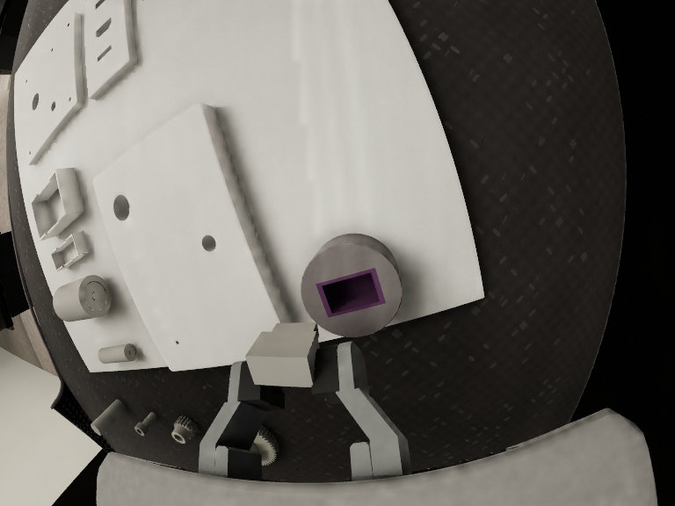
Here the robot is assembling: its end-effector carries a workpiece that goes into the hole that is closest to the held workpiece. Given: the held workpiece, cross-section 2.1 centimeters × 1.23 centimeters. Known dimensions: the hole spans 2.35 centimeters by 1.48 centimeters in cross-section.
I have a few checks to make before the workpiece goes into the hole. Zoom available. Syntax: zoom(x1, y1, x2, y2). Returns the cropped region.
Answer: zoom(190, 220, 410, 440)
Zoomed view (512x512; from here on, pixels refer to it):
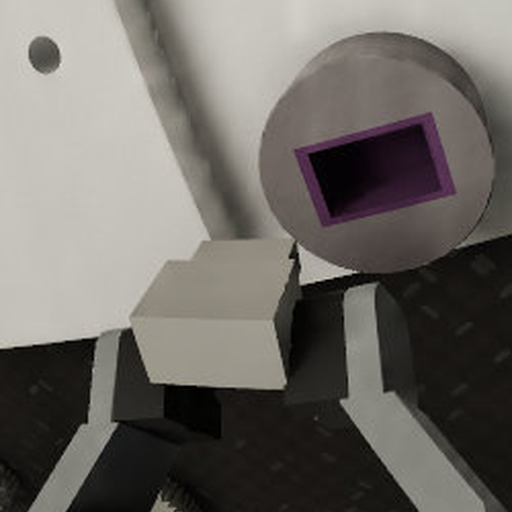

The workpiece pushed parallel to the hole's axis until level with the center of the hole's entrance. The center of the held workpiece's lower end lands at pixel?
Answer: (284, 195)

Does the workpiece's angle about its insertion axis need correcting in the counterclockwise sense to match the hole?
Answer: Yes.

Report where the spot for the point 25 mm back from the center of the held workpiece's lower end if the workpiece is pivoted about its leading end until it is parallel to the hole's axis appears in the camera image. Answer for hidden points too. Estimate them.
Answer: (208, 347)

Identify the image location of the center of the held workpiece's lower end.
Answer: (252, 260)

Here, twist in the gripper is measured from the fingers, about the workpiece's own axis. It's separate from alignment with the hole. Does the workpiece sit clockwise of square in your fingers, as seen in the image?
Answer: Yes

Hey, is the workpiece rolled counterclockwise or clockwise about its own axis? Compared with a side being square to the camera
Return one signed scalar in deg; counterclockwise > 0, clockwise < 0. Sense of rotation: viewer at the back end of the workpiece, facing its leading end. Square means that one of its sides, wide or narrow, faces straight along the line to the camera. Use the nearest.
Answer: 31

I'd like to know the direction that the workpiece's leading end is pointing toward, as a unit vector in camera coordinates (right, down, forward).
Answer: [0.13, -0.28, 0.95]

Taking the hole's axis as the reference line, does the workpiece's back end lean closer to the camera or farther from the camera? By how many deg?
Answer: farther, 1 degree

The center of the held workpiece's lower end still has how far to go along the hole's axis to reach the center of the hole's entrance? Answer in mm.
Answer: 26.8 mm

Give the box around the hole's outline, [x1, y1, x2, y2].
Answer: [307, 122, 442, 218]

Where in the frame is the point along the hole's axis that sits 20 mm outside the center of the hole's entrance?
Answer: (365, 217)

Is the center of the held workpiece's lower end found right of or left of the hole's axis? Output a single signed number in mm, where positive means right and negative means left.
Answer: -15.5

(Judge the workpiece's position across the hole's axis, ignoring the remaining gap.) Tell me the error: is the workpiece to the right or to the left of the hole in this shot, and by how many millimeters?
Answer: To the left, 15.5 millimeters

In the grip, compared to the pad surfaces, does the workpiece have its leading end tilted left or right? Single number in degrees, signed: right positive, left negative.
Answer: 0

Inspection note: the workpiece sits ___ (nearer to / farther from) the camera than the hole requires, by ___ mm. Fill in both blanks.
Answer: Farther from, 11.7 mm

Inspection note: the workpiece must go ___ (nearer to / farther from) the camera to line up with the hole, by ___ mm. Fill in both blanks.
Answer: Nearer to, 11.7 mm

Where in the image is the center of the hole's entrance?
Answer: (375, 172)

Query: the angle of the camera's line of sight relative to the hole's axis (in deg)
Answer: 23 degrees
